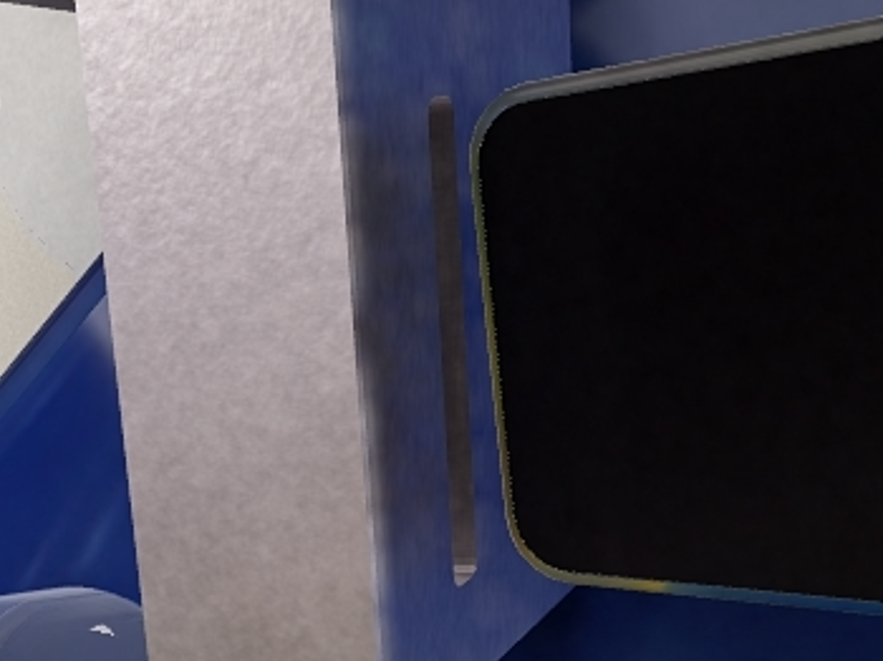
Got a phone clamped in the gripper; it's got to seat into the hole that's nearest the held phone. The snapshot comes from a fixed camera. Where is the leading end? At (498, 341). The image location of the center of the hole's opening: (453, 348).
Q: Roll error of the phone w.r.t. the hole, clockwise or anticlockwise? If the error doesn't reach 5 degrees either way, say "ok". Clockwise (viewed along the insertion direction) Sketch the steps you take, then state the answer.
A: Across its leading end, its midline runs from (477, 128) to (519, 541)
Matched to the hole, that would run from (478, 128) to (517, 542)
So it's rolled about 1° anticlockwise
So: ok
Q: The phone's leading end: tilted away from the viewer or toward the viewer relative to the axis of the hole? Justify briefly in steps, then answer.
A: If it were straight, the phone would be seen about 70° from end-on
It's seen about 56° from end-on
Its rear end leans 70 - 56 = 14° toward the viewer, so its leading end points away from the viewer
So: Away
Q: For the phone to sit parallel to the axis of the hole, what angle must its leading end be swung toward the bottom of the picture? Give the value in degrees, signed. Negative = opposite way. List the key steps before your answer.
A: Leading end at (498, 341)
50 mm back along its center line: (802, 330)
If it were straight, that would be at (829, 334)
The difference has a component of 3.6 px toward the top of the picture
At about 6.98 px/mm, that's 3.6 / 6.98 = 0.5 mm
Its rear end leans asin(0.5 / 50) = 1° that way, so its leading end points toward the bottom of the picture
So: -1
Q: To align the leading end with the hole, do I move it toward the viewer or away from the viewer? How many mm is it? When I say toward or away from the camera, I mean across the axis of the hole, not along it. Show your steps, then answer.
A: Leading end at (498, 341), hole at (453, 348)
Gap along the axis ≈ 7.1 mm
Pushed straight in, it lands at (458, 342)
Its miss has a component of 4.4 px away from the viewer
Scale that way ≈ 2.22 px/mm
Offset = 4.4 / 2.22 = 2.0 mm
So: 2.0 mm toward
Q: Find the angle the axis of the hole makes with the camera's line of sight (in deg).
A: 69
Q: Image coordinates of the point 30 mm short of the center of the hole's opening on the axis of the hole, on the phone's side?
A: (637, 345)
